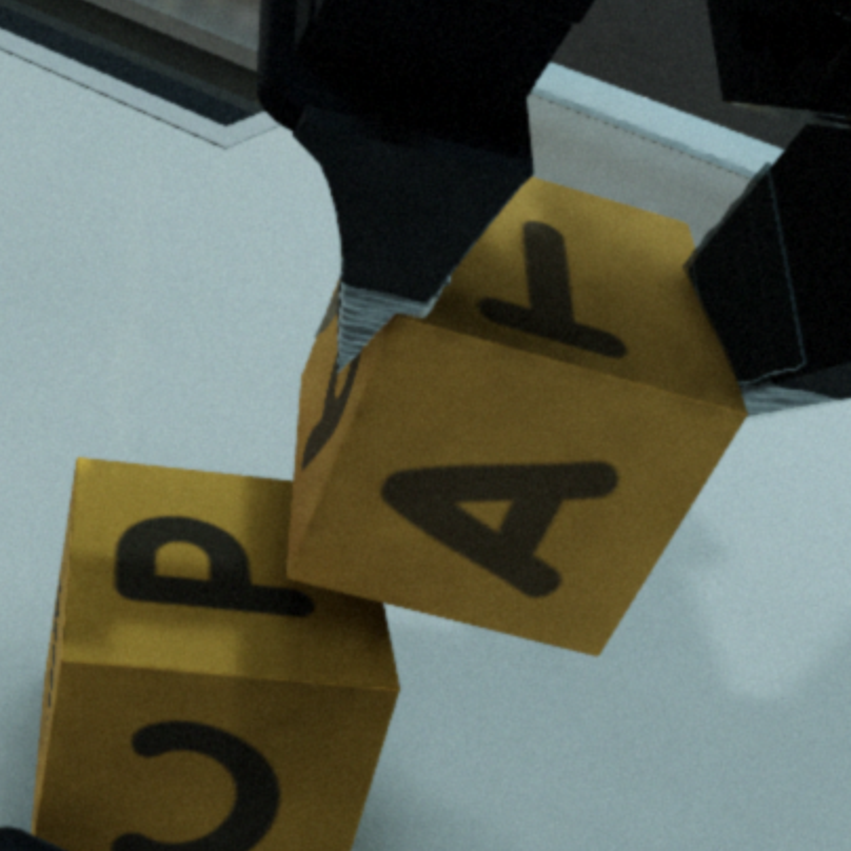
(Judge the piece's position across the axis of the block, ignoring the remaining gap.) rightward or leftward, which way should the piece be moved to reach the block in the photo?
leftward
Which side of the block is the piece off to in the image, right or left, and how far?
Right, 30.4 mm
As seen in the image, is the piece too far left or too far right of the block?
Too far right
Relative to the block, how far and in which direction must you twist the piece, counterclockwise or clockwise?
Twist it 6° counterclockwise.
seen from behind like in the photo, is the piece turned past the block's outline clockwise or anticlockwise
clockwise
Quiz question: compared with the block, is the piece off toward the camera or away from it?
Away from it
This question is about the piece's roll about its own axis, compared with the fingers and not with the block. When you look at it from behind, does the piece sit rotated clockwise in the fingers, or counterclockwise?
clockwise
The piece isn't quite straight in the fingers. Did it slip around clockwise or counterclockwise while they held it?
It slipped around clockwise, 6 degrees.
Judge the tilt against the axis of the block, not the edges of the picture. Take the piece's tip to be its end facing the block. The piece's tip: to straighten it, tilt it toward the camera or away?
Toward, by 5°.
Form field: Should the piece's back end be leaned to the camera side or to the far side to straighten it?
The back end should be leaned 5° to the far side.
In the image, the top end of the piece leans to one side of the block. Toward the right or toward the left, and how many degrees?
Toward the right, 7°
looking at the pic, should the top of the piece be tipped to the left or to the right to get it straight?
left
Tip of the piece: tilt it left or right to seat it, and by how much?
Right by 7°
